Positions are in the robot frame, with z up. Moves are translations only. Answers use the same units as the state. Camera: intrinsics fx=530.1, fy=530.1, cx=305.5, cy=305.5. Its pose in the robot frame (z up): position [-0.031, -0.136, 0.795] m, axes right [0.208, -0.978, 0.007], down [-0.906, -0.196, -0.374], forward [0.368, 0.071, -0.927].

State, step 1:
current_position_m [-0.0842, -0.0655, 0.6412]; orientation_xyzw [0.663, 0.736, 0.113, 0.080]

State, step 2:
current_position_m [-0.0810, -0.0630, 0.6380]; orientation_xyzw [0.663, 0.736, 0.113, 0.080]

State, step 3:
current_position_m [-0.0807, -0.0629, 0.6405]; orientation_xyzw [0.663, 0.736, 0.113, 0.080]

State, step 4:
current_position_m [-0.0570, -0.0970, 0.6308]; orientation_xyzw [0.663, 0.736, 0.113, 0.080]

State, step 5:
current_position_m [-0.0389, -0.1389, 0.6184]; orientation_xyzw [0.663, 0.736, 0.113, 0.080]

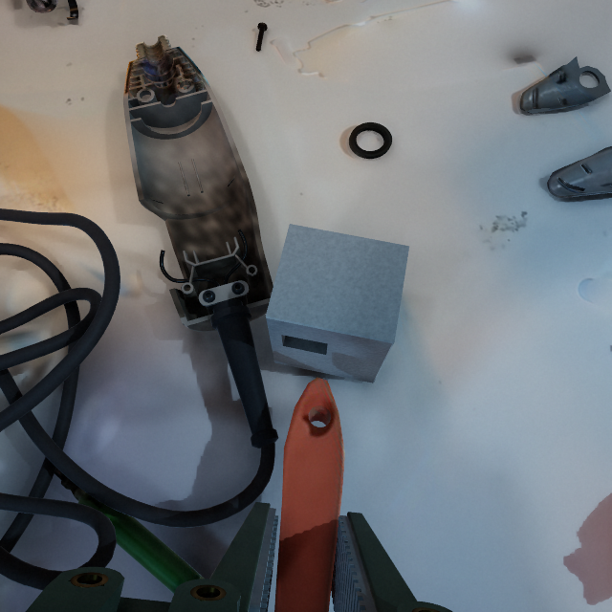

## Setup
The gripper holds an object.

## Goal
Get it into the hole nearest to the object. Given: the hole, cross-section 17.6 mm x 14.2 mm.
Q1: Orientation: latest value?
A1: [0.663, 0.736, 0.113, 0.080]
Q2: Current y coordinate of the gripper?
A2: -0.1389 m
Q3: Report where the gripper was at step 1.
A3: [-0.0842, -0.0655, 0.6412]
